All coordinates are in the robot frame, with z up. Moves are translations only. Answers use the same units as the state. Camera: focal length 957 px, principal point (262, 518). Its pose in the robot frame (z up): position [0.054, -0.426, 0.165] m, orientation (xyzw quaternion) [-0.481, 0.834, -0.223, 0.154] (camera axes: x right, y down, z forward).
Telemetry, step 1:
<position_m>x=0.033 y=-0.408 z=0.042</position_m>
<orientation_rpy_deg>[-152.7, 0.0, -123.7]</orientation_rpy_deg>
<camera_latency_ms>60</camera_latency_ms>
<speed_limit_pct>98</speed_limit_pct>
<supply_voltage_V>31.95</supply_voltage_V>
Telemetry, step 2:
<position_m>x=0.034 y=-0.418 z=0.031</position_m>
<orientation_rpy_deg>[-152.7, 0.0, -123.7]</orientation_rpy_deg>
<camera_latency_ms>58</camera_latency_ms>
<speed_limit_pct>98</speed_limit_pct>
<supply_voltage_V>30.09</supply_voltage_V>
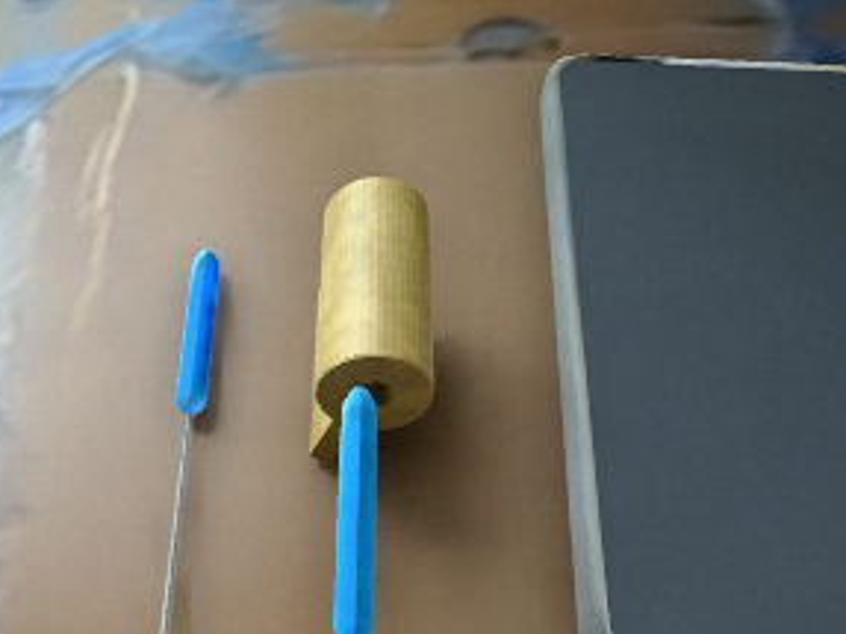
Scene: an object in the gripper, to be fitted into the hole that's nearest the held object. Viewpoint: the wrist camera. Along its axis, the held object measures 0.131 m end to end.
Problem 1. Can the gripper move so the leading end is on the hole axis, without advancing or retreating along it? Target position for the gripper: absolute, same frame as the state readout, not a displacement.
x=0.033 y=-0.420 z=0.025
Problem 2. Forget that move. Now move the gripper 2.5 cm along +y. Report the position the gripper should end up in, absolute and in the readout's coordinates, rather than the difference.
x=0.034 y=-0.393 z=0.031
